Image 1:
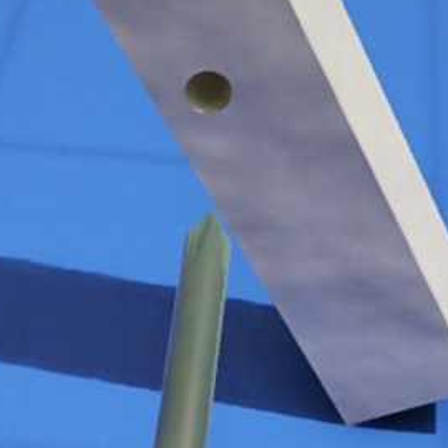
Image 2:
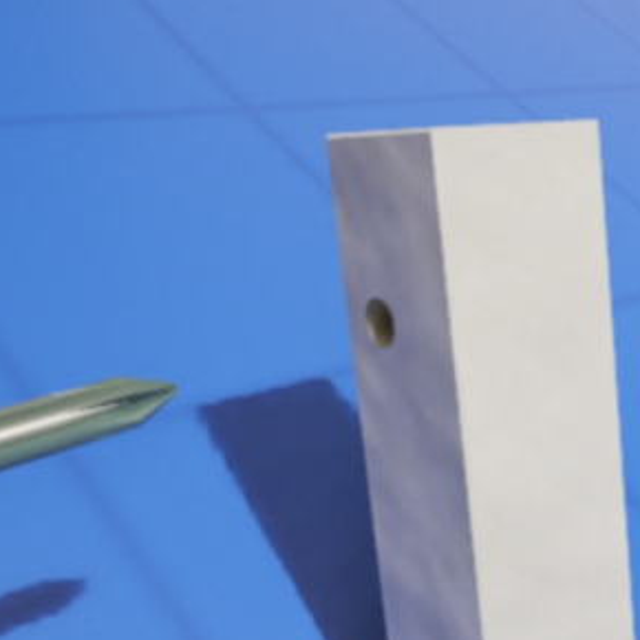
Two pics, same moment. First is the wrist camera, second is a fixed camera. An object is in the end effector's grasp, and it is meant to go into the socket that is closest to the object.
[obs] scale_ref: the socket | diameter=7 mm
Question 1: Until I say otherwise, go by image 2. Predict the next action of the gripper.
Tilt the object's back end 5.1° toward the top of the picture and 4.1° toward the viewer, pivoting on its leading end. Move the object 2.7 mm toward the top of the picture and 1.8 mm away from the viewer. Then guide it straight in.
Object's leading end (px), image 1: (211, 214)
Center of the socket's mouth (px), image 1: (208, 92)
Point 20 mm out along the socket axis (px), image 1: (194, 172)
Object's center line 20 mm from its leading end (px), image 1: (196, 327)
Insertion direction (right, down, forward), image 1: [0.17, -0.75, 0.64]
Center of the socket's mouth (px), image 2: (379, 323)
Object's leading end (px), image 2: (174, 387)
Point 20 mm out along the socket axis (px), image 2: (232, 352)
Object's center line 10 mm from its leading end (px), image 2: (79, 416)
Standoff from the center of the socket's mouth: 28.0 mm
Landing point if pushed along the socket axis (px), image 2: (390, 342)
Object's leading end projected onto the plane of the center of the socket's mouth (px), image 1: (229, 99)

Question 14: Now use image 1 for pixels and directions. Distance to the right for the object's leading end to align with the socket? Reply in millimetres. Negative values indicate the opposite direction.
-3.2
